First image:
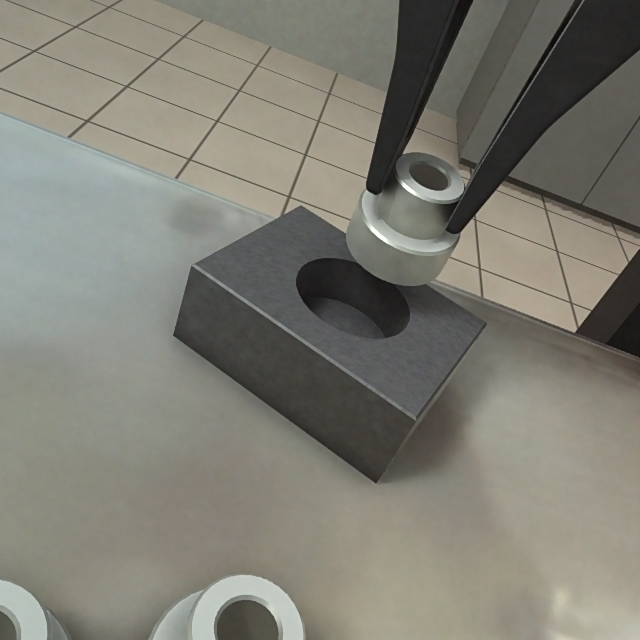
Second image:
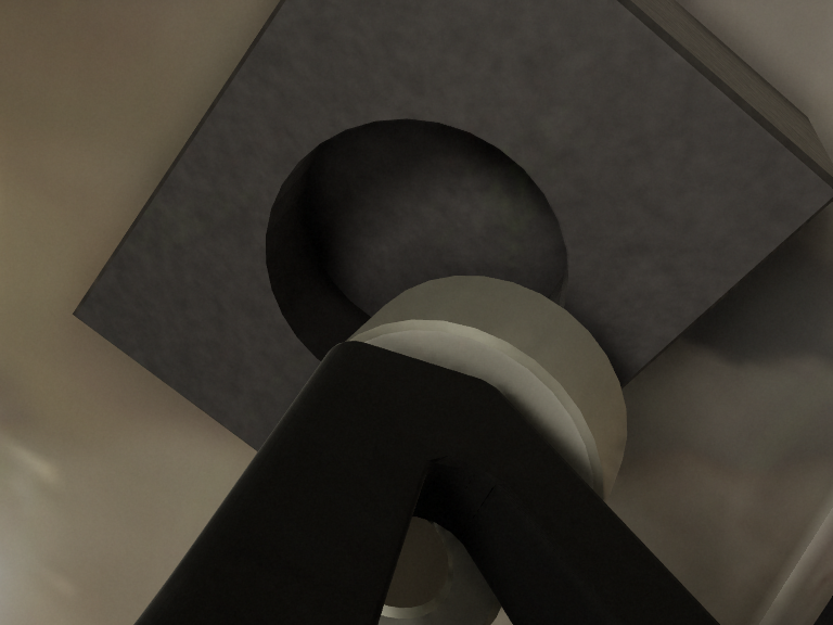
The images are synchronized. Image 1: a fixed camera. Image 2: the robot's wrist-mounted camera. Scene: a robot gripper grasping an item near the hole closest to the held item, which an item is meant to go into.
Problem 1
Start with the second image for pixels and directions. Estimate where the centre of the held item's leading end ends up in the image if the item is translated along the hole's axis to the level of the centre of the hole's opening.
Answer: [497, 352]
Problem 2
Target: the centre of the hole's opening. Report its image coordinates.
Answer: [412, 270]
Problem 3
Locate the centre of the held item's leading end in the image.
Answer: [482, 411]
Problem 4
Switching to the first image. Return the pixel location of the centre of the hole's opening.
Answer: [353, 296]
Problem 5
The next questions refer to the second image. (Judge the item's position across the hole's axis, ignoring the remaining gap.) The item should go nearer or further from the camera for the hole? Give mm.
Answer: Nearer, 6.0 mm.
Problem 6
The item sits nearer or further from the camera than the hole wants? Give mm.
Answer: Further, 6.0 mm.
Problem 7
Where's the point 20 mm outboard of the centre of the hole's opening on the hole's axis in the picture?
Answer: [369, 358]
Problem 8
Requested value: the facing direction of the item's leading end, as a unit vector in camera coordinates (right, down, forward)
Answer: [0.36, -0.36, 0.86]
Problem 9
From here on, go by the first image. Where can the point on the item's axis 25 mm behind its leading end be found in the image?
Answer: [428, 178]
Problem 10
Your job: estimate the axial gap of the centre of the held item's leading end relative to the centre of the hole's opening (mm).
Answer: 12.6 mm
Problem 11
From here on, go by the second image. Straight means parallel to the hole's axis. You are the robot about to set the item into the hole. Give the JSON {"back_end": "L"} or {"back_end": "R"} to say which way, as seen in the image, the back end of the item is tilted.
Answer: {"back_end": "L"}
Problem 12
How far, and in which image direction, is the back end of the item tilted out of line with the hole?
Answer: 10.3° to the left
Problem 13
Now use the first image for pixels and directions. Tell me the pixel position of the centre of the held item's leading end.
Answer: [395, 246]
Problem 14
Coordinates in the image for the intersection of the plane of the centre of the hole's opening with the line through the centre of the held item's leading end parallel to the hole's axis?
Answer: [378, 280]
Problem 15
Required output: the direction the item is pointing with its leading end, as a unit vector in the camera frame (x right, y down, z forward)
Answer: [-0.26, 0.62, 0.74]
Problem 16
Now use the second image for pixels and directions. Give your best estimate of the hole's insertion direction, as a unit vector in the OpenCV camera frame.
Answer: [0.20, -0.45, 0.87]
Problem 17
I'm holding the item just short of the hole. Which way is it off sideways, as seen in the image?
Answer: Right.
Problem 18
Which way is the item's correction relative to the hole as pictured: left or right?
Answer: Left
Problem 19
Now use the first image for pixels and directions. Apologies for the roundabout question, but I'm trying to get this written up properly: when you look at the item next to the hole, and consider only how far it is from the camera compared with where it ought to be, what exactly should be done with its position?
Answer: Move it closer to the camera
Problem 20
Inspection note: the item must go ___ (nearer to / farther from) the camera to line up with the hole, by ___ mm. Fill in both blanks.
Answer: Nearer to, 12.7 mm
